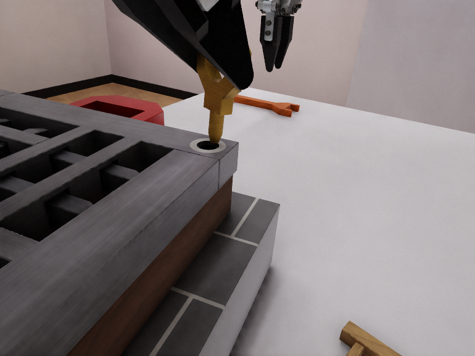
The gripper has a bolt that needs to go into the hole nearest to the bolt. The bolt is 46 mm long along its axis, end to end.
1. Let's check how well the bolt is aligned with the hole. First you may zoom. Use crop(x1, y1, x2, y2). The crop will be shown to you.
crop(170, 60, 270, 160)
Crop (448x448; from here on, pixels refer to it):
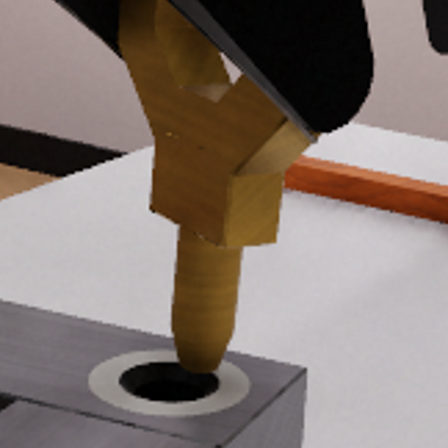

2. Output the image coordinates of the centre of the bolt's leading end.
(198, 367)

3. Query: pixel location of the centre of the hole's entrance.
(169, 381)

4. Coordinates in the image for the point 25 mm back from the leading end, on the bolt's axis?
(224, 98)

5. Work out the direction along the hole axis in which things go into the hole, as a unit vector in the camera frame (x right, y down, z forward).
[-0.07, 0.87, 0.48]

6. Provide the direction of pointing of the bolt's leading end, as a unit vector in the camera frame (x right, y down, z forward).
[-0.12, 0.88, 0.45]

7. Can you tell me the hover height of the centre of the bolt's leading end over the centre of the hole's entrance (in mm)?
0.8 mm

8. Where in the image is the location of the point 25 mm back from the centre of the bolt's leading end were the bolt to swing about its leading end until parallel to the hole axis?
(208, 99)

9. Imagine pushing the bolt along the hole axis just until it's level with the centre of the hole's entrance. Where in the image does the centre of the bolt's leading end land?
(198, 374)

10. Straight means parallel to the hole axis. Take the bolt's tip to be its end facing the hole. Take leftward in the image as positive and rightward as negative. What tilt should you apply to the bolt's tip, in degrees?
-3°

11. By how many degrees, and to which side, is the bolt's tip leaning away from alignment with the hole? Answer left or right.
3 degrees, left

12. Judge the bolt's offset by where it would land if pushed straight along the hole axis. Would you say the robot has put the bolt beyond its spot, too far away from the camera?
Yes

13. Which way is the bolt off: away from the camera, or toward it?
away

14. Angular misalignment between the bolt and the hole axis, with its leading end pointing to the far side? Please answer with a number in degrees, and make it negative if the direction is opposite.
-2

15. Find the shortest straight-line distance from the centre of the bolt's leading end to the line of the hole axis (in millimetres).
3.3 mm
